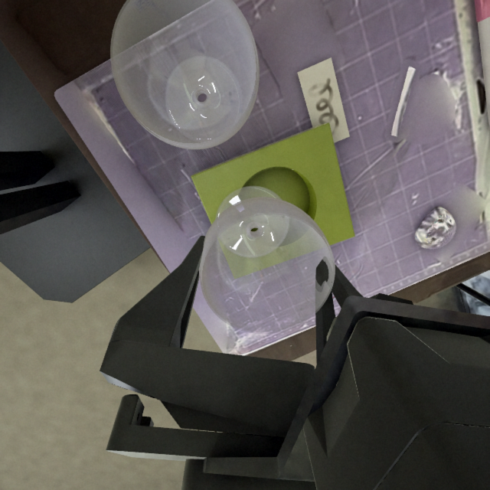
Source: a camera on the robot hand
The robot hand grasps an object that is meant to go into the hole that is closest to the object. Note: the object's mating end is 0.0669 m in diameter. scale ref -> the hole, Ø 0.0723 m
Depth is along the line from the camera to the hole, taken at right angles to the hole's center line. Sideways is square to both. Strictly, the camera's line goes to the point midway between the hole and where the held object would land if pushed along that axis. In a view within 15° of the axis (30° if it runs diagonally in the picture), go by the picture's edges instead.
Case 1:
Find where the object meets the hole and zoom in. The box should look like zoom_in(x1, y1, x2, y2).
zoom_in(140, 110, 360, 330)
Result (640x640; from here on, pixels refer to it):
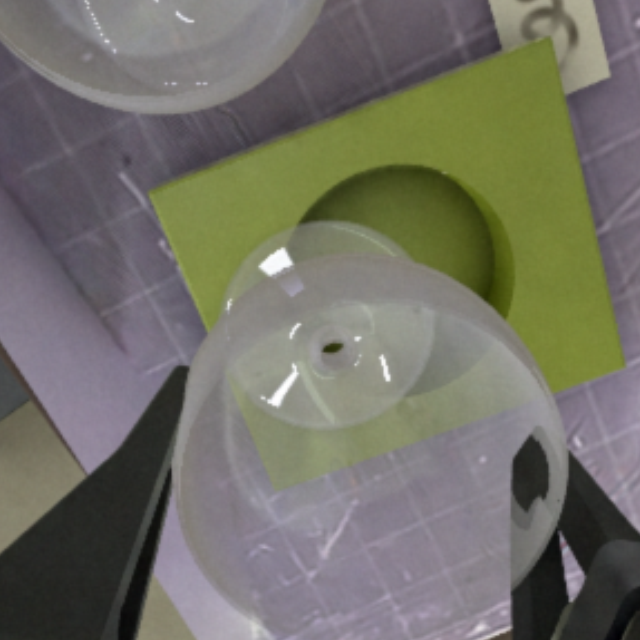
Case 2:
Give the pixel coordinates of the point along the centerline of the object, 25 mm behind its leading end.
(334, 354)
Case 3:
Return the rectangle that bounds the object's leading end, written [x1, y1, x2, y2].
[219, 219, 434, 428]
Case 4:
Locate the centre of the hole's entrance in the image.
(397, 287)
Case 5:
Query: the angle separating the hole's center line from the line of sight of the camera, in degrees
16
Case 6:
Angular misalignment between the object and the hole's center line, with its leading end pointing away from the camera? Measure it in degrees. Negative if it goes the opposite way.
-1
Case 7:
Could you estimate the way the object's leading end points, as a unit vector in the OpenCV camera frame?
[-0.06, -0.36, 0.93]
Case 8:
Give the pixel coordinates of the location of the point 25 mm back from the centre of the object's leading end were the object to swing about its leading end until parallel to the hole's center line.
(334, 353)
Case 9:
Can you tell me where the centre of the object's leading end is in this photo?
(327, 329)
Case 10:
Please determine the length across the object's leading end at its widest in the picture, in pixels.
217
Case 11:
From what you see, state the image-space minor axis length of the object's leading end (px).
207
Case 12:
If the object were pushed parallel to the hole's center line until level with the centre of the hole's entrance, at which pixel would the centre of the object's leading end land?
(327, 328)
